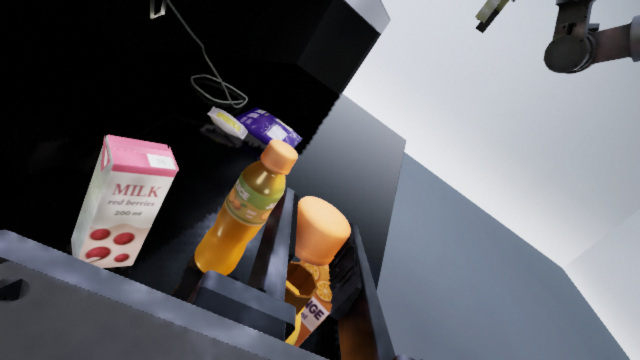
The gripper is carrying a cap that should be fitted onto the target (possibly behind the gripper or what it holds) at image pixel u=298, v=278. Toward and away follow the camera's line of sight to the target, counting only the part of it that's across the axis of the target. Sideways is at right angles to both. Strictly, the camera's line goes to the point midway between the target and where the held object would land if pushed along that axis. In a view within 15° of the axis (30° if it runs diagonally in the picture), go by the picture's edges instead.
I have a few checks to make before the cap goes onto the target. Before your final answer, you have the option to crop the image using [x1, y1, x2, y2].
[220, 200, 350, 330]
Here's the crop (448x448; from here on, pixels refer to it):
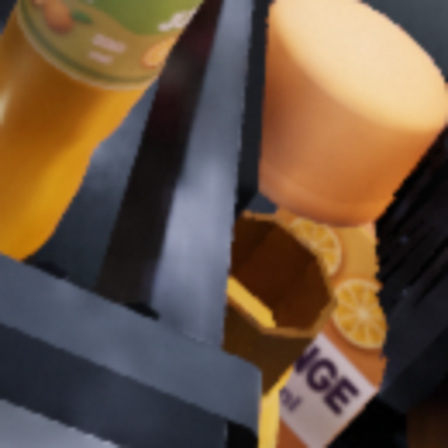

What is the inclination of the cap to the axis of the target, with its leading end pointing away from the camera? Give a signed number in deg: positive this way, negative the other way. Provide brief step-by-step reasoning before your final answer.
If it were straight, the cap would be seen about 56° from end-on
It's seen about 59° from end-on
Its back end leans 59 - 56 = 3° farther from the camera, so its leading end points closer to the camera
Answer: -3

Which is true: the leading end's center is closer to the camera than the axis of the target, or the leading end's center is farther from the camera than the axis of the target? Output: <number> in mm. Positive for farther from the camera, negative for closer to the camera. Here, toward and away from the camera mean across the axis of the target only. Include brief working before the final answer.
Leading end at (298, 146), target at (271, 269)
Gap along the axis ≈ 25.8 mm
Pushed straight on, it lands at (214, 255)
Its miss has a component of 25.9 px closer to the camera
Scale that way ≈ 4.17 px/mm
Offset = 25.9 / 4.17 = 6.2 mm
Answer: -6.2

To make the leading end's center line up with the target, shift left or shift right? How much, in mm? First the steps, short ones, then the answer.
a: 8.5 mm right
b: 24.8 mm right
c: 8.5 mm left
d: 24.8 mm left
Leading end at (298, 146), target at (271, 269)
Gap along the axis ≈ 25.8 mm
Pushed straight on, it lands at (214, 255)
Its miss has a component of 53.9 px left
Scale that way ≈ 6.31 px/mm
Offset = 53.9 / 6.31 = 8.5 mm
Answer: a

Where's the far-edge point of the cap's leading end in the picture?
(332, 107)

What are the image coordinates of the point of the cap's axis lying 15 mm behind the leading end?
(352, 72)

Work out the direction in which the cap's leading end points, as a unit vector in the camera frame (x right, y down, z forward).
[-0.52, 0.77, 0.36]

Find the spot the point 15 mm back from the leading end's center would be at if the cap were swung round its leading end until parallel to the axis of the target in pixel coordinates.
(353, 76)
